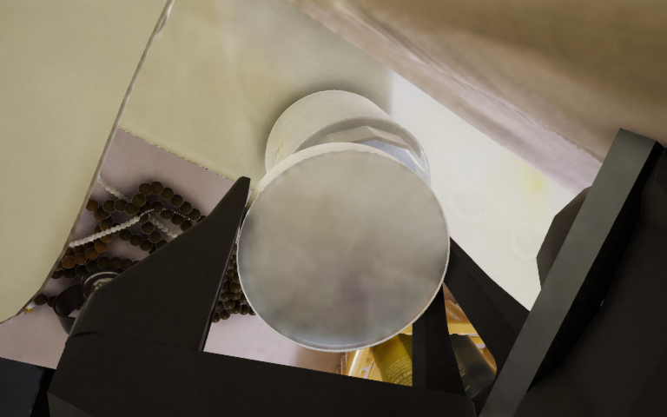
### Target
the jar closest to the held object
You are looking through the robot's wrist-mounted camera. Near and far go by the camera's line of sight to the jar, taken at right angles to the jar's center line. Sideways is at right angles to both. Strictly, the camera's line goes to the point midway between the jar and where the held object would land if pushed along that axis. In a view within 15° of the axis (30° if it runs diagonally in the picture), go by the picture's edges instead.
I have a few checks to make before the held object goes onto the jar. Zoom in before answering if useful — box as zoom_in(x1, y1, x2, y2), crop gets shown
zoom_in(90, 7, 500, 417)
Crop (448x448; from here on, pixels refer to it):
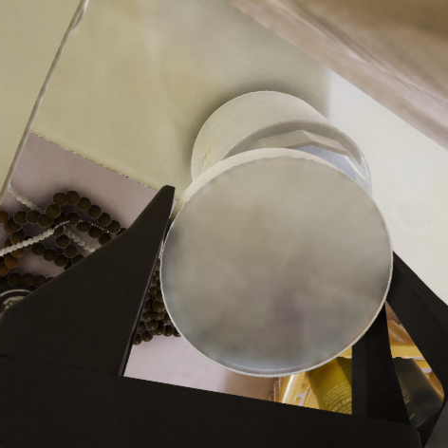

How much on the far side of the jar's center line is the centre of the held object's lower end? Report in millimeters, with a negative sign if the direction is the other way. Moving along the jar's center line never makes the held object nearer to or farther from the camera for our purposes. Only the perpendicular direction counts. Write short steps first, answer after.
Leading end at [271, 254], jar at [299, 219]
Gap along the axis ≈ 24.7 mm
Pushed straight on, it lands at [251, 215]
Its miss has a component of 27.5 px closer to the camera
Scale that way ≈ 2.5 px/mm
Offset = 27.5 / 2.5 = 11.0 mm
Answer: -11.0

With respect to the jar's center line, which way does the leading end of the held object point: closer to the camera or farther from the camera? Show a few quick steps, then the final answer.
If it were straight, the held object would be seen about 36° from end-on
It's seen about 21° from end-on
Its back end leans 36 - 21 = 15° closer to the camera, so its leading end points farther from the camera
Answer: Farther

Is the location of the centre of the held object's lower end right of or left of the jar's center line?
Left
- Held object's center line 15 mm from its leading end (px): [280, 272]
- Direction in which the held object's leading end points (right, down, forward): [-0.15, -0.26, 0.95]
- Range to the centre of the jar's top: 17.6 cm
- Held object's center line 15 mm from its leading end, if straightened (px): [286, 283]
